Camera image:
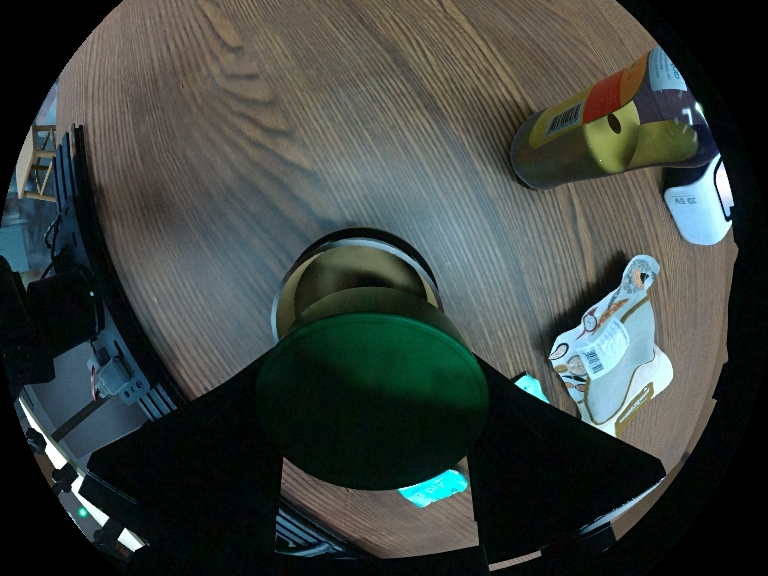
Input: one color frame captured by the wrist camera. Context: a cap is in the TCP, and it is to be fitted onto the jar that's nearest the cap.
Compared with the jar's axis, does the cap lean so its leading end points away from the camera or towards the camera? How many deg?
towards, 1°
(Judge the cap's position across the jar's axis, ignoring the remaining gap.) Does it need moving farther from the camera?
No.
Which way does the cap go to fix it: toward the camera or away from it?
Toward the camera, 17.7 mm.
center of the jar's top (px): (356, 331)
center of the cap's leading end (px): (373, 382)
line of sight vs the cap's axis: 34°
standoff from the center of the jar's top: 2.5 mm
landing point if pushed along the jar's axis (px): (373, 378)
